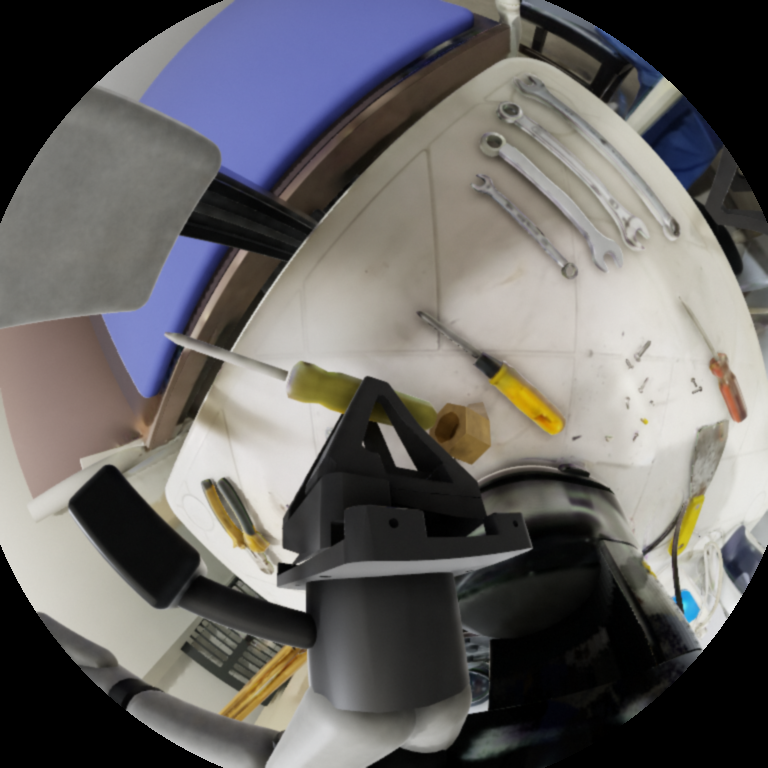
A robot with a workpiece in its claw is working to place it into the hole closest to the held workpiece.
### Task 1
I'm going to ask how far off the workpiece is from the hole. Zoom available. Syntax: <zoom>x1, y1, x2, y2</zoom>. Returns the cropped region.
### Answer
<zoom>330, 320, 490, 480</zoom>
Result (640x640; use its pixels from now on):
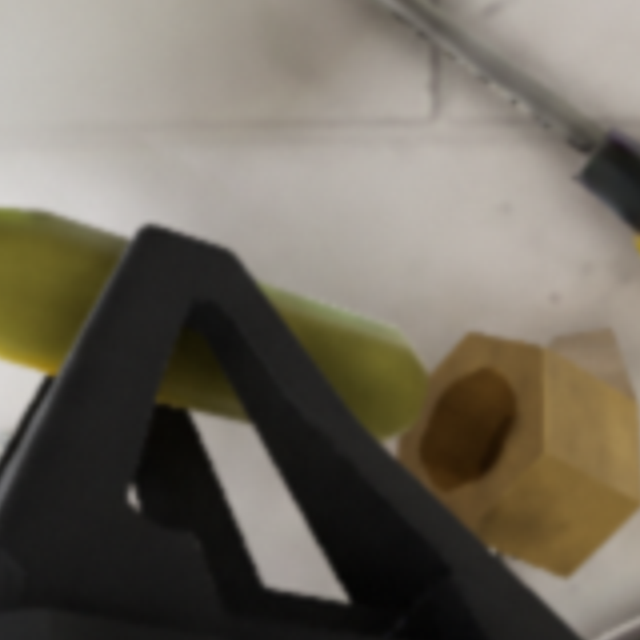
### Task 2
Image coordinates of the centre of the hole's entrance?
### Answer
(466, 428)
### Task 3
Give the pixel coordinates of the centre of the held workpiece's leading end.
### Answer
(406, 396)
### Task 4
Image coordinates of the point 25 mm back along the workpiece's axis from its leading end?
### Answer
(268, 356)
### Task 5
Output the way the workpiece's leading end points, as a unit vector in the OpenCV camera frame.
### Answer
[0.88, 0.29, 0.39]
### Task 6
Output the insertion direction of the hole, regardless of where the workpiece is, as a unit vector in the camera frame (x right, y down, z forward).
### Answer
[0.79, 0.43, 0.45]
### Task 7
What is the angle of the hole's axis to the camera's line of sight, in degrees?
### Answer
48.3°
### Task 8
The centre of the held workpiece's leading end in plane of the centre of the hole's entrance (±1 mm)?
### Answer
No
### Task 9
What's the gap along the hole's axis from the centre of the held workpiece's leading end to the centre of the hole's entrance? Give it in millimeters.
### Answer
14 mm
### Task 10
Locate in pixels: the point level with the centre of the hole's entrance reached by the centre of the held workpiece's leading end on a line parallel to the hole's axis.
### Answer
(466, 428)
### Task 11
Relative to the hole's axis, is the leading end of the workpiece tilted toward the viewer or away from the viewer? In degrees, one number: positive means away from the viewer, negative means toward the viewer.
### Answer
-3.9
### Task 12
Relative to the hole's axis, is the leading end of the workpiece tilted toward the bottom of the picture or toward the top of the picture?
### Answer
Up
